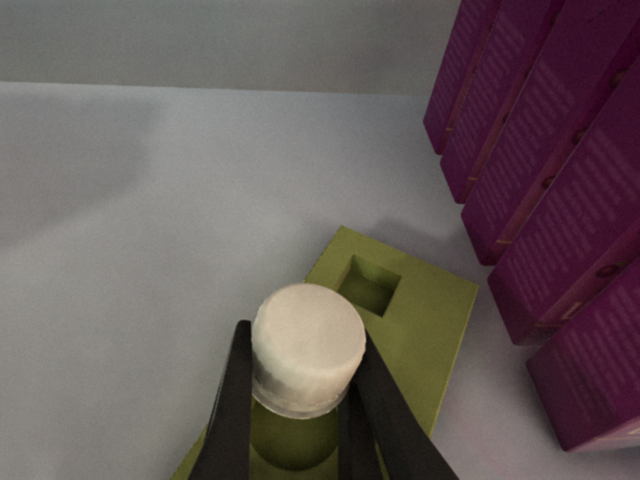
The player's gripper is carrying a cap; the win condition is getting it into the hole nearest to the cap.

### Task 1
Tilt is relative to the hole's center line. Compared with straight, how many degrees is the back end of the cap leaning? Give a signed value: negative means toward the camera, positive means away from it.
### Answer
+9°
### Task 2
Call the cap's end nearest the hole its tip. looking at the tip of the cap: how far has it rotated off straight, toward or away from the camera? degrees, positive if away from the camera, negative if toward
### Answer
-9°
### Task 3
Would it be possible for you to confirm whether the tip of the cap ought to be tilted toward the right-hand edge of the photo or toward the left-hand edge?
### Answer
It ought to be tilted toward the right-hand edge.
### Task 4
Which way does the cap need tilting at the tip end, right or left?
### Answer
Right
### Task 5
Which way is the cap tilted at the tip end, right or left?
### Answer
Left
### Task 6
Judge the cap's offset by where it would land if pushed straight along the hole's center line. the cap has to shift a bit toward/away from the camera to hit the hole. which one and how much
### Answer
toward, 4.6 mm
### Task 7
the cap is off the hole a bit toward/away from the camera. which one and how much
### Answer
away, 4.6 mm
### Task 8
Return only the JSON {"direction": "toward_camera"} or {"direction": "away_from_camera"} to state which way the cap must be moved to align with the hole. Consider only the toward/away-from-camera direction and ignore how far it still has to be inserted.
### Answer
{"direction": "toward_camera"}
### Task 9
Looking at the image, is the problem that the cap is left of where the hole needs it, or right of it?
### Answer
It's left of it.
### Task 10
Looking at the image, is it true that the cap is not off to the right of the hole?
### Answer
Yes
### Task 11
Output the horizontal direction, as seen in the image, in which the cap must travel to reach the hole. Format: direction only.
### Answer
right
